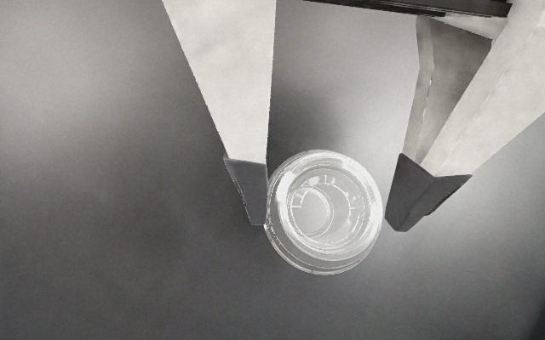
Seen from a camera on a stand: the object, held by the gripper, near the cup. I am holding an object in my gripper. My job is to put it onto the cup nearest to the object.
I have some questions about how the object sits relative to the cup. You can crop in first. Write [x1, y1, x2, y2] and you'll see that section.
[220, 110, 450, 340]
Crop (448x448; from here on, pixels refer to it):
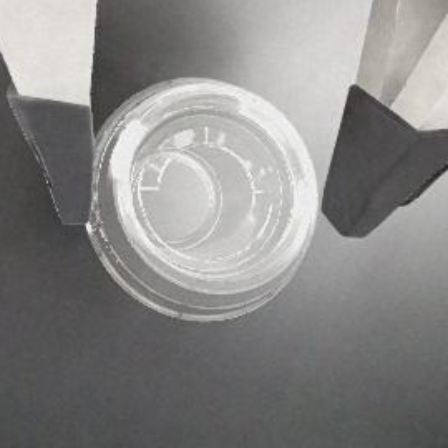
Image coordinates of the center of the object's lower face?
[200, 195]
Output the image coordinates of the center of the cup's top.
[219, 184]
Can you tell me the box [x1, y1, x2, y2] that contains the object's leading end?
[82, 78, 314, 320]
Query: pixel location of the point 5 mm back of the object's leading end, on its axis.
[207, 192]
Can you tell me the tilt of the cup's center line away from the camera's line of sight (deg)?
21 degrees
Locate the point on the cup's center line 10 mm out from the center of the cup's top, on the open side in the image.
[237, 179]
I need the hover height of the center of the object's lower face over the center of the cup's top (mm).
3.7 mm
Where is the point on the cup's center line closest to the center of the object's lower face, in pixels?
[225, 182]
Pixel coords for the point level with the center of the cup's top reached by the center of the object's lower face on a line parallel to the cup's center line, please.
[194, 196]
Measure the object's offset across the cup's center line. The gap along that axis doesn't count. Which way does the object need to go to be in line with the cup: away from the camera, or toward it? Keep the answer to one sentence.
It needs to go away from the camera.
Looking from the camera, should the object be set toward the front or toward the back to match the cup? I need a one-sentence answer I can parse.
It should be set toward the back.
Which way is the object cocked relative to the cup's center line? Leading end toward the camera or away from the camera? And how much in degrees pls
Away, 3 degrees
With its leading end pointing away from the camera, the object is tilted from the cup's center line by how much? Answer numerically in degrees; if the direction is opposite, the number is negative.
3
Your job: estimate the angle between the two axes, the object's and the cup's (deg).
3 degrees
